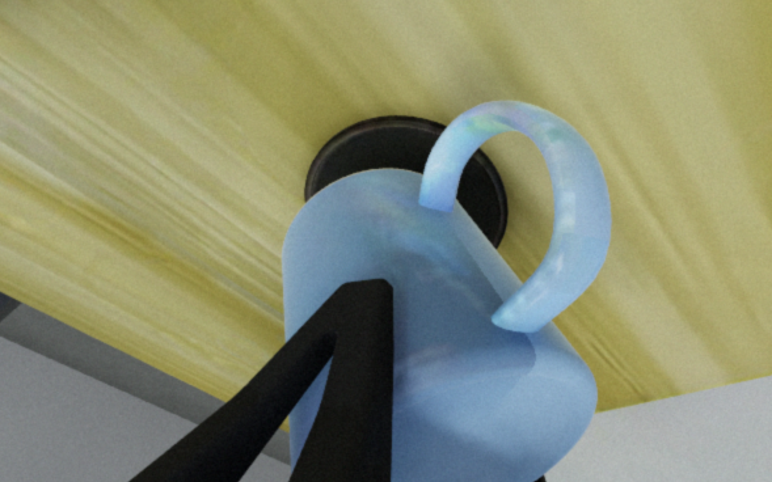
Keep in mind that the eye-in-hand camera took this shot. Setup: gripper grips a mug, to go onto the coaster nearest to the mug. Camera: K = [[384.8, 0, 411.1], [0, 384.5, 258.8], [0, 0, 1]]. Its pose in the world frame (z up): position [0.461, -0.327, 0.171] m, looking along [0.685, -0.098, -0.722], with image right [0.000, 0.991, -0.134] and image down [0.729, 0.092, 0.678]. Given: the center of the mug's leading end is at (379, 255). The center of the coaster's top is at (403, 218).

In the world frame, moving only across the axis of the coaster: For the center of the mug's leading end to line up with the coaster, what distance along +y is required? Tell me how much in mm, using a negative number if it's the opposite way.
3
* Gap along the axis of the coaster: 46 mm
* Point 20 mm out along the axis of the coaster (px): (397, 242)
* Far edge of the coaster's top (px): (385, 284)
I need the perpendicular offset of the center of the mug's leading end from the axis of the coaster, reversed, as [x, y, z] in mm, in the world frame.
[14.2, 3.3, 0.0]
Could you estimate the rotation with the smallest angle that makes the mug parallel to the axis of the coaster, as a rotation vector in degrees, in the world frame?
[24, 6, 0]
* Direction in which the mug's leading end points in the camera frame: [-0.28, -0.58, 0.77]
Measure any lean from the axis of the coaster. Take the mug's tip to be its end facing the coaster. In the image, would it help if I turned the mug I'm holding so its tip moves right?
Yes
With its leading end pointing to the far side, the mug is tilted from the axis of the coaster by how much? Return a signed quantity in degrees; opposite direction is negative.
12
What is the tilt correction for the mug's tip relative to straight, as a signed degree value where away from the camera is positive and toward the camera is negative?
-12°
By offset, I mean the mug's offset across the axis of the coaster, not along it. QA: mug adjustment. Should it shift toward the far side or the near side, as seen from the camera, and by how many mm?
Far side, 13 mm
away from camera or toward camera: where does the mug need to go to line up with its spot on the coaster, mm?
away from camera, 13 mm
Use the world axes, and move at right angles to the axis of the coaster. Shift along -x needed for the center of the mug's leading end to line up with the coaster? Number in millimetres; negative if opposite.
-14
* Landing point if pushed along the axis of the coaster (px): (397, 196)
